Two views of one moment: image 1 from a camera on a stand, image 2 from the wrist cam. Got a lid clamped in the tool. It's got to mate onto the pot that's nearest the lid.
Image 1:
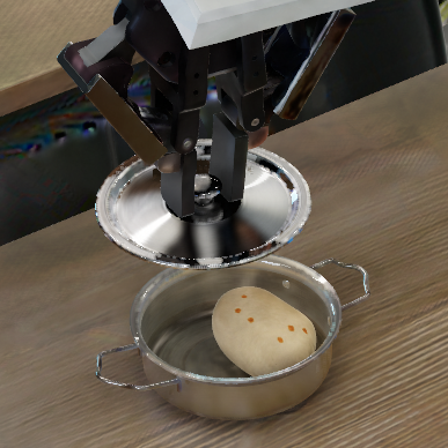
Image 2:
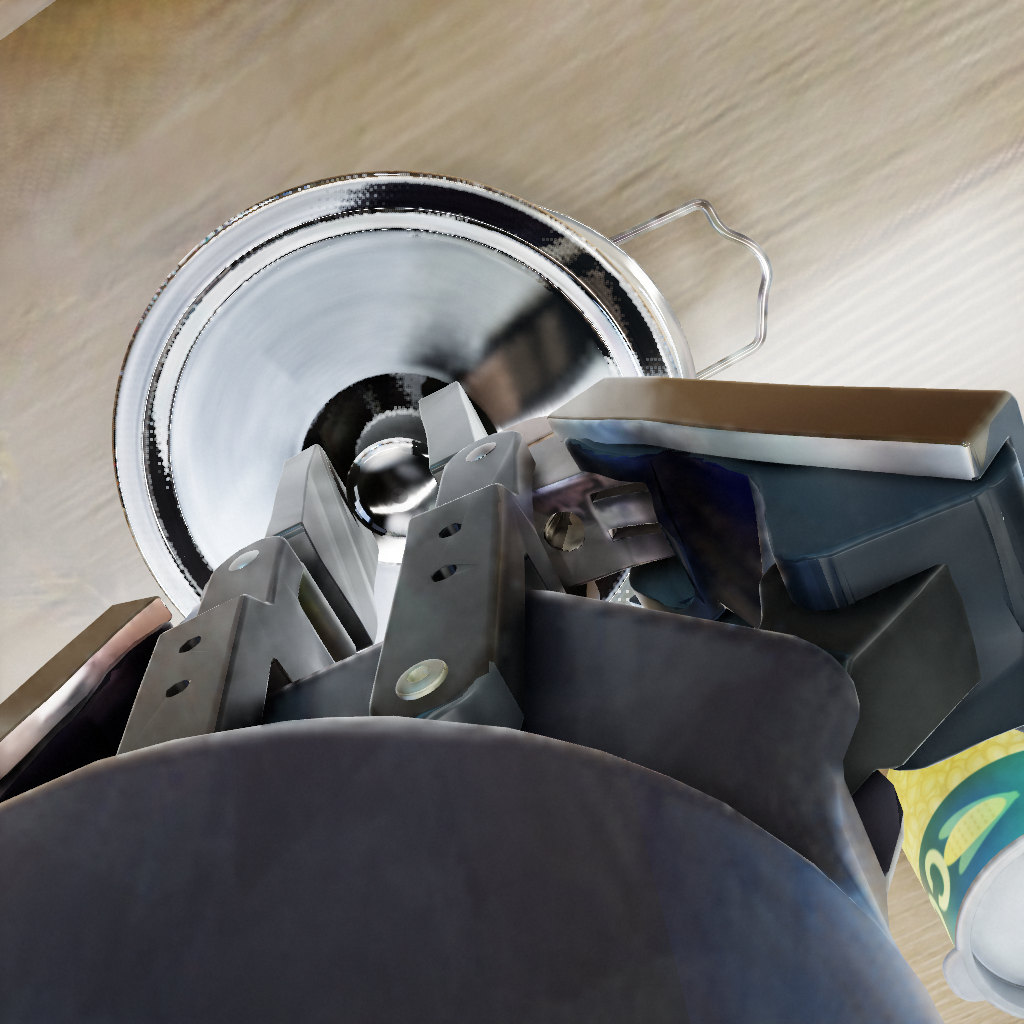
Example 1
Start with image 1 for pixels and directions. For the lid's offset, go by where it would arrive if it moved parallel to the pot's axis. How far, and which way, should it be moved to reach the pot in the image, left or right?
12.6 mm right
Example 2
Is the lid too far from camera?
Yes
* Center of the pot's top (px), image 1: (235, 314)
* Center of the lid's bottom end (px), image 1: (203, 207)
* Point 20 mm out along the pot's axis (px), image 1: (234, 280)
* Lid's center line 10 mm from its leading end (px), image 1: (202, 189)
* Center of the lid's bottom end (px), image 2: (404, 464)
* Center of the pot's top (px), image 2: (479, 425)
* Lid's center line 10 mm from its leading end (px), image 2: (401, 484)
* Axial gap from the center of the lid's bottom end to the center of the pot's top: 54.8 mm
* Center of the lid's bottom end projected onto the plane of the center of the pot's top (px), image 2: (422, 381)
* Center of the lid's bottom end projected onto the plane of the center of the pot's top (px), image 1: (207, 302)
